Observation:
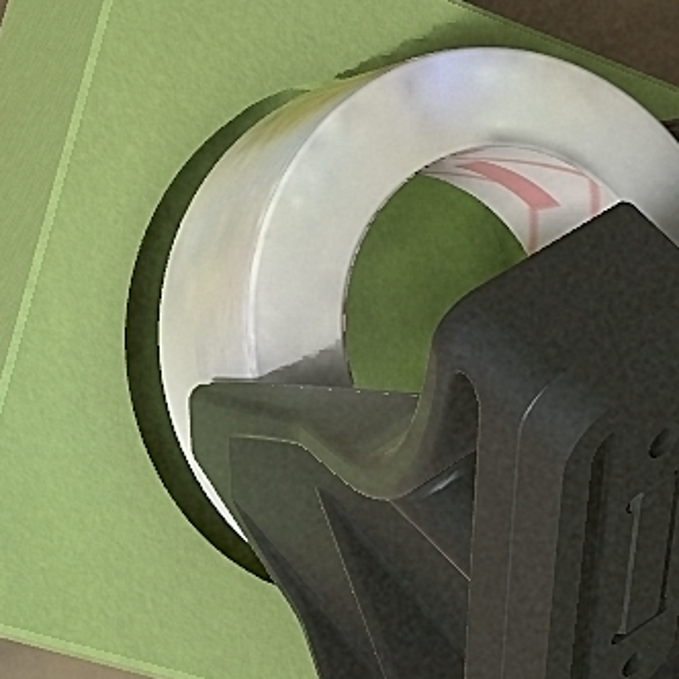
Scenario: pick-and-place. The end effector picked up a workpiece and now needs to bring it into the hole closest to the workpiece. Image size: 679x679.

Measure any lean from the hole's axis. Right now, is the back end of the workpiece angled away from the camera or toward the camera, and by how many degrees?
Toward the camera, 3 degrees

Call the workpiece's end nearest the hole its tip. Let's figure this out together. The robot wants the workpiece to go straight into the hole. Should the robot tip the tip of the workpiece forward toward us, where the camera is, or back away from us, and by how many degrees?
Forward toward us, 3 degrees.

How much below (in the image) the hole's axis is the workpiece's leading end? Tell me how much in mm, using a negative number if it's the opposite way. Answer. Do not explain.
0.0

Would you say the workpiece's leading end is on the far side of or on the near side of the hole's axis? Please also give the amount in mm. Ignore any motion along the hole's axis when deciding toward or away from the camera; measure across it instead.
0.2 mm to the far side

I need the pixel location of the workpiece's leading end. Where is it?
(402, 338)

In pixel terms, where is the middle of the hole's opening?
(362, 339)

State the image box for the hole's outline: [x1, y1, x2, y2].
[124, 78, 582, 601]

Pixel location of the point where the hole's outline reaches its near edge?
(123, 342)

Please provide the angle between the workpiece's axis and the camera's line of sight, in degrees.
27

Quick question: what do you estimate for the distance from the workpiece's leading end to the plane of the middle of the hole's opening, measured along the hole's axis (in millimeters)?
10.0

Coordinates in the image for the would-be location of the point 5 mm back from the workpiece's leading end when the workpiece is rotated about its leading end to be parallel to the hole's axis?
(422, 338)

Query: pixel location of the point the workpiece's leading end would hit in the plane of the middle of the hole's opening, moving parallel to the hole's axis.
(364, 339)
